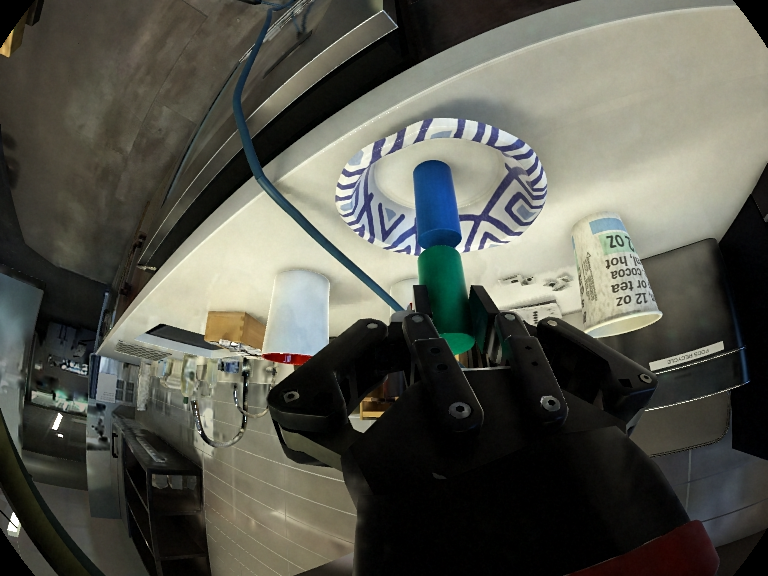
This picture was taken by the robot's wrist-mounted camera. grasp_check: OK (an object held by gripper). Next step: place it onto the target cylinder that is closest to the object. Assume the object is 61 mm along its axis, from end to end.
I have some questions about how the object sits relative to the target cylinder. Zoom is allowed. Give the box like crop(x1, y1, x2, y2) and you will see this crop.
crop(380, 170, 550, 340)
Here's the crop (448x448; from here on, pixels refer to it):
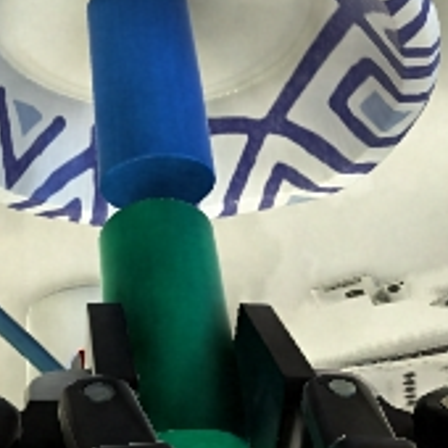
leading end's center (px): [155, 237]
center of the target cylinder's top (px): [157, 188]
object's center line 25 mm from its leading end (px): [166, 319]
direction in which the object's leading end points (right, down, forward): [0.02, -0.80, 0.60]
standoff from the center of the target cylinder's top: 13 mm
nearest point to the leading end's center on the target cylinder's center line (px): [162, 233]
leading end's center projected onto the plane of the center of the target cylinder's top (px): [151, 192]
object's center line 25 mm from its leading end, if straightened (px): [163, 333]
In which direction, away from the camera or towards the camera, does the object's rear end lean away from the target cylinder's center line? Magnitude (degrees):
15° towards
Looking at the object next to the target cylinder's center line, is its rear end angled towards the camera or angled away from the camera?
towards
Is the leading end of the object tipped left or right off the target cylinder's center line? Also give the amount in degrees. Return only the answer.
2° left
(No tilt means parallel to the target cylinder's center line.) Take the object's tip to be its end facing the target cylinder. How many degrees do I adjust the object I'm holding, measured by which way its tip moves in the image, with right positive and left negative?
2°
